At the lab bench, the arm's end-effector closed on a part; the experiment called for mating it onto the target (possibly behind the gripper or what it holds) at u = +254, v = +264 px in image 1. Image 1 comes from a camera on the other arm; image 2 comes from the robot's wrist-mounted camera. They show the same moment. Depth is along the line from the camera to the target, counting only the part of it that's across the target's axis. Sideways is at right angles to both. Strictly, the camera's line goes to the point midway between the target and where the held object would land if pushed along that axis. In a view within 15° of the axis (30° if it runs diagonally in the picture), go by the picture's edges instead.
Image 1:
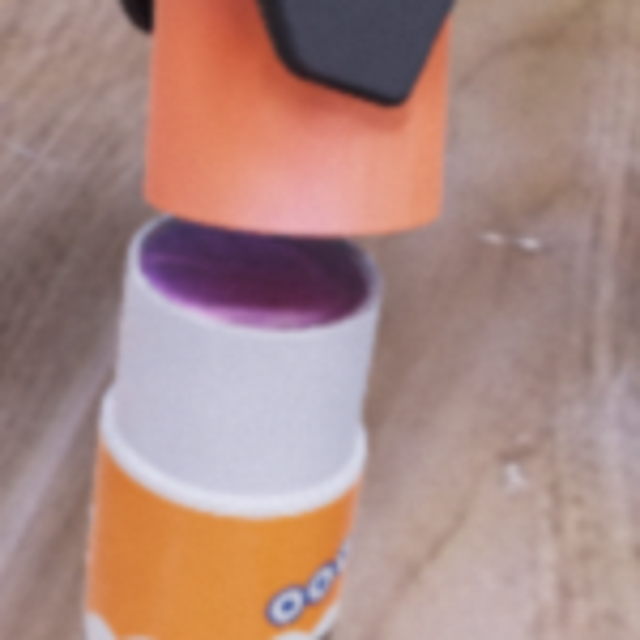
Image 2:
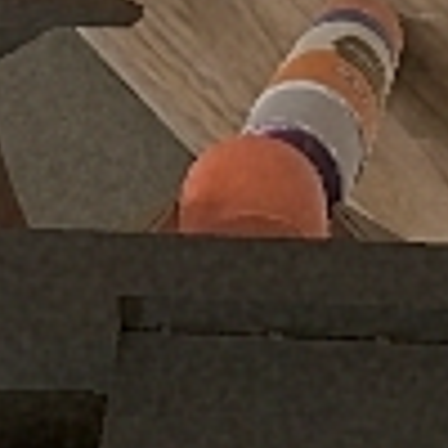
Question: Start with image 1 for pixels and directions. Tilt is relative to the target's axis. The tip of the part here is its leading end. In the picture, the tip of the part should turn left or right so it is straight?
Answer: left

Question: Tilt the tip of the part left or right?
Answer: Left

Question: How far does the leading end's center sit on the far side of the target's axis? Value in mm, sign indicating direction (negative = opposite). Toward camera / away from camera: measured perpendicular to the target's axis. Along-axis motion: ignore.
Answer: -3

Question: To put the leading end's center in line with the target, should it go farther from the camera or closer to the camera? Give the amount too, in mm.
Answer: 3 mm farther

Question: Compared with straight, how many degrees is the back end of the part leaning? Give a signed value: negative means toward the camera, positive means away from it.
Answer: +15.2°

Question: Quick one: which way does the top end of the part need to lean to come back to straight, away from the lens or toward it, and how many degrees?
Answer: Toward the lens, 15.2°
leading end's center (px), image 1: (290, 201)
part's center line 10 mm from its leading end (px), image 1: (296, 95)
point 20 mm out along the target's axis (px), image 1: (280, 76)
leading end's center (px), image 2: (252, 203)
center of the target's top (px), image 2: (284, 182)
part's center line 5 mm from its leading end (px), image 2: (252, 219)
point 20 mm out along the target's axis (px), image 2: (258, 235)
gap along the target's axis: 9 mm
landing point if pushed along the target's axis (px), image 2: (265, 181)
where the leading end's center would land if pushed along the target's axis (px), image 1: (278, 284)

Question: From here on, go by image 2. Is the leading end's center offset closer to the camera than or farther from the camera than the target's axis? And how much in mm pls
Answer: 2 mm farther
